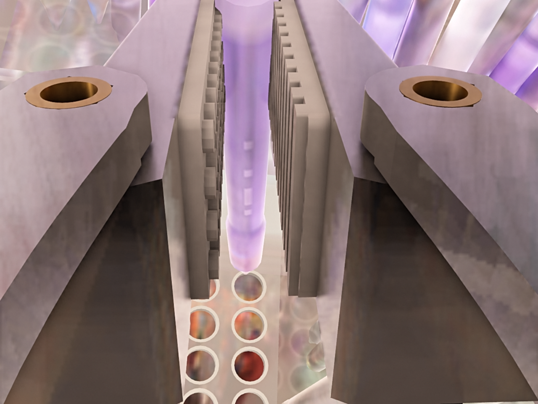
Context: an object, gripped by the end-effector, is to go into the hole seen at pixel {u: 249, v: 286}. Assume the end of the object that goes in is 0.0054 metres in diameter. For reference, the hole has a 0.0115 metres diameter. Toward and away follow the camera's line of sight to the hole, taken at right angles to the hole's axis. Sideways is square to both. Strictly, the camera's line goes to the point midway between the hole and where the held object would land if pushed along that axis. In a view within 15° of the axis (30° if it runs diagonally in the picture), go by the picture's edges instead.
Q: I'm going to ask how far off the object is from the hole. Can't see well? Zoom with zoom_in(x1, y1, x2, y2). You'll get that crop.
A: zoom_in(170, 230, 280, 340)
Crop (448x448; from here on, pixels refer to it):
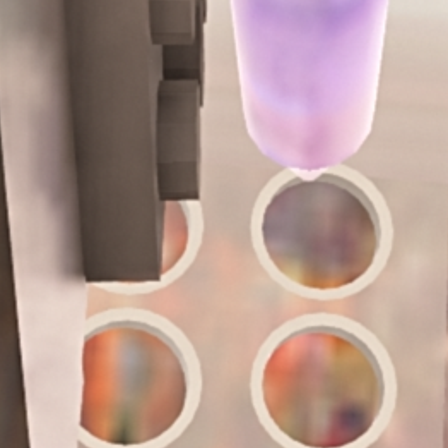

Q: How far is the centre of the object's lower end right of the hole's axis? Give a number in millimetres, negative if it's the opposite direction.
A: -3.4

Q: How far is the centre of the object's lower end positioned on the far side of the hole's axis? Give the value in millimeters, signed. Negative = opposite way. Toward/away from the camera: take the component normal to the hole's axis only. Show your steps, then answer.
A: Lower end at (308, 173), hole at (322, 229)
Gap along the axis ≈ 25.2 mm
Pushed straight in, it lands at (268, 257)
Its miss has a component of 49.0 px towards the camera
Scale that way ≈ 10.1 px/mm
Offset = 49.0 / 10.1 = 4.9 mm
Answer: -4.9

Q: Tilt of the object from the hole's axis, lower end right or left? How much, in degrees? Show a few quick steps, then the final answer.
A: Lower end at (308, 173)
30 mm back along its center line: (309, 43)
If it were straight, that would be at (369, 46)
The difference has a component of 54.6 px left
At about 13.44 px/mm, that's 54.6 / 13.44 = 4.1 mm
Its back end leans asin(4.1 / 30) = 8° that way, so its lower end points right
Answer: 8 deg right
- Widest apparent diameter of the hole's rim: 121 px
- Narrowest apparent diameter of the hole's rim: 115 px
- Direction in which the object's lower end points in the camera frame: [-0.04, 0.43, 0.90]
